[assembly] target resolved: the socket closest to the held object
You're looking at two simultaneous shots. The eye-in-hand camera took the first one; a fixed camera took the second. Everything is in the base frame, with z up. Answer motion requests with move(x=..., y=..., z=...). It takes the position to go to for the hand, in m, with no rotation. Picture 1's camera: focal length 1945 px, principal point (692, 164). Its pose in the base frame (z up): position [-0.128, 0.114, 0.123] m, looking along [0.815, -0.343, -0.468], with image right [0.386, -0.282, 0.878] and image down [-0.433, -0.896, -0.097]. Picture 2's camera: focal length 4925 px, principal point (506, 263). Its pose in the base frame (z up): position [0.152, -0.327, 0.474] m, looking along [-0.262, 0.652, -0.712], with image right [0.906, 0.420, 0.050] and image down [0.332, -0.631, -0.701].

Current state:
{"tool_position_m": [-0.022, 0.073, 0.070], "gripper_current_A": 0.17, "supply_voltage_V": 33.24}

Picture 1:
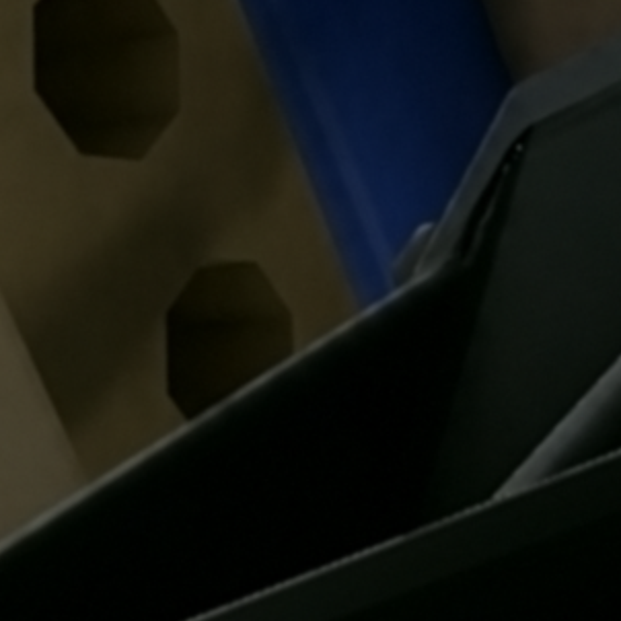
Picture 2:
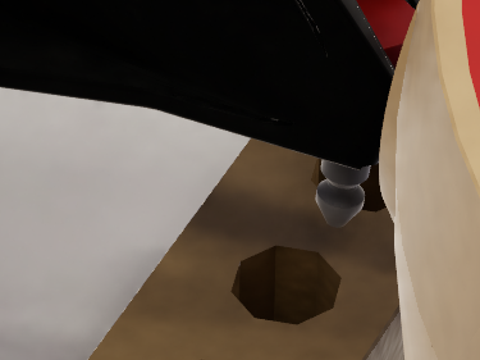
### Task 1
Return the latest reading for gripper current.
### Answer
0.17 A
